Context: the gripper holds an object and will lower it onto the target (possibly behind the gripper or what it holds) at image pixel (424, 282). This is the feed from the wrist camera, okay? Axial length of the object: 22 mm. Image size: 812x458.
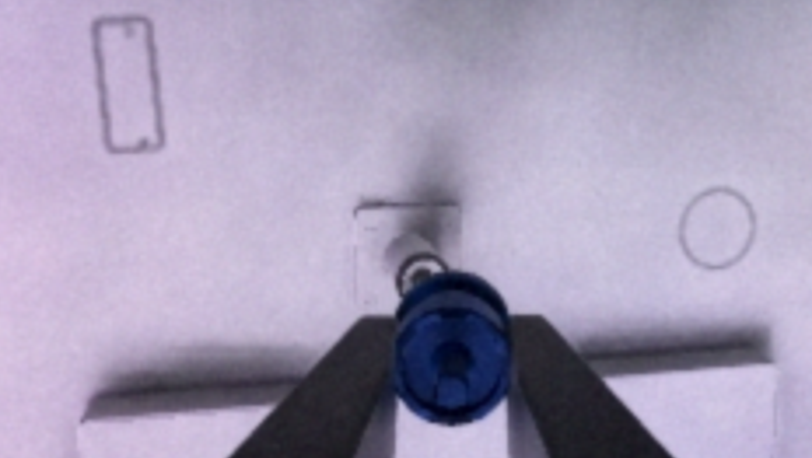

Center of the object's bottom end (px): [452, 326]
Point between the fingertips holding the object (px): [441, 353]
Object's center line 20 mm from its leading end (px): [451, 386]
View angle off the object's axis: 17 degrees
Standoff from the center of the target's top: 19.8 mm
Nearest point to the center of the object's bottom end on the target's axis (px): [453, 322]
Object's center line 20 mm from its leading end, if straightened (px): [493, 385]
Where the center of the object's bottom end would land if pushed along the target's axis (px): [423, 285]

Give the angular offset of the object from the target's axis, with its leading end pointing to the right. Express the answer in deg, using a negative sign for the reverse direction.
12
